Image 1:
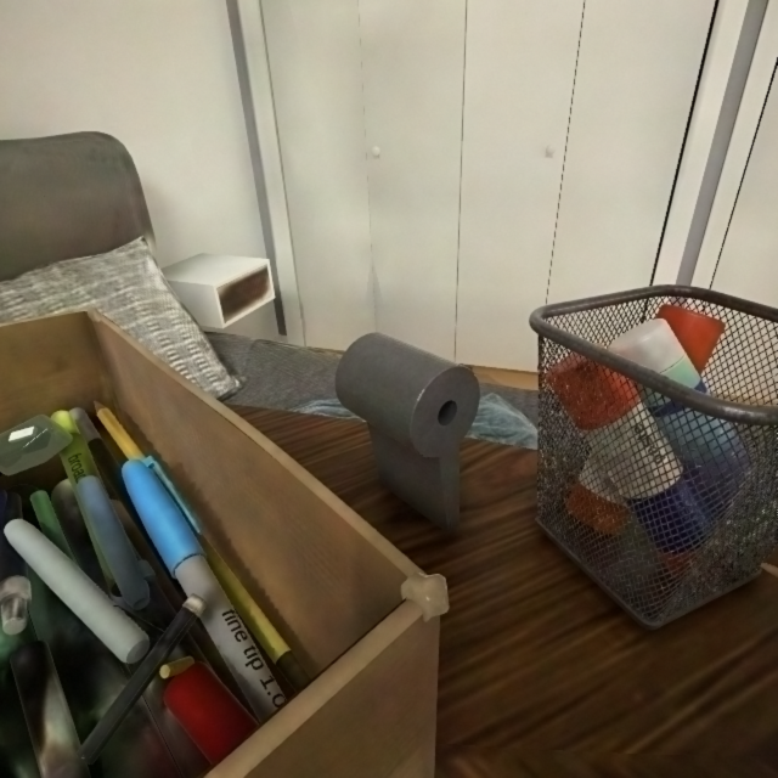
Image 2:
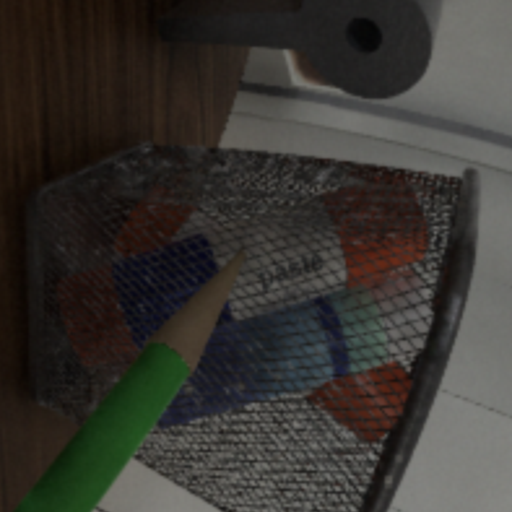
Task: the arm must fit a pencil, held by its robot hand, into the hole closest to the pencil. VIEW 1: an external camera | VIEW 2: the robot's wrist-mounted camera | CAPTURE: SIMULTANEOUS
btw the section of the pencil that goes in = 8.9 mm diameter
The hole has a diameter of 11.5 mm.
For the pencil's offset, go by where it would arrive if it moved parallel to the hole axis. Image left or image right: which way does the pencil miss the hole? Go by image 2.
Image right

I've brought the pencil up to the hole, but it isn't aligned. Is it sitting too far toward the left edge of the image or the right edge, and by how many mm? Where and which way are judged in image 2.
The right edge, 1.4 mm

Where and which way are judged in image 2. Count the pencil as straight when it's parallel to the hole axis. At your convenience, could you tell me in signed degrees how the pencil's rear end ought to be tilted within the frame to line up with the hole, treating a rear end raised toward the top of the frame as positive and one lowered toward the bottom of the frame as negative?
+12°

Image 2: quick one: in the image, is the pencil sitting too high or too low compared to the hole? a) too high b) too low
b

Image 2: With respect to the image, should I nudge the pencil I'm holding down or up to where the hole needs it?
up

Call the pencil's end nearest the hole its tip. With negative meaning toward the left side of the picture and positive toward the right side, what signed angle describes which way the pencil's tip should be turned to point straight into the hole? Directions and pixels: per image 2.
-3°
